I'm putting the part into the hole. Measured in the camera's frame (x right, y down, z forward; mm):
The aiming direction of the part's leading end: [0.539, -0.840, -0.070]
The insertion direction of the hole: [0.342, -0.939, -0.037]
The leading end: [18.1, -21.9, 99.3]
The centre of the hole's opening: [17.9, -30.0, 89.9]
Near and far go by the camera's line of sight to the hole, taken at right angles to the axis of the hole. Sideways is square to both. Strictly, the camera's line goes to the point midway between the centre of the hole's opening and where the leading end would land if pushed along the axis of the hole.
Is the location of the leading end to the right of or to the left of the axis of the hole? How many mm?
2.2 mm right

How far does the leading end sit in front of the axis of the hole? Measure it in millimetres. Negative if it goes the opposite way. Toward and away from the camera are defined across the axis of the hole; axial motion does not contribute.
-9.3

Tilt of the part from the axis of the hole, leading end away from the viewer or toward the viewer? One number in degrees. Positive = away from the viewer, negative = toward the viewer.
-1

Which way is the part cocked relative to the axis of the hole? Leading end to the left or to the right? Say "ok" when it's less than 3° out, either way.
Right
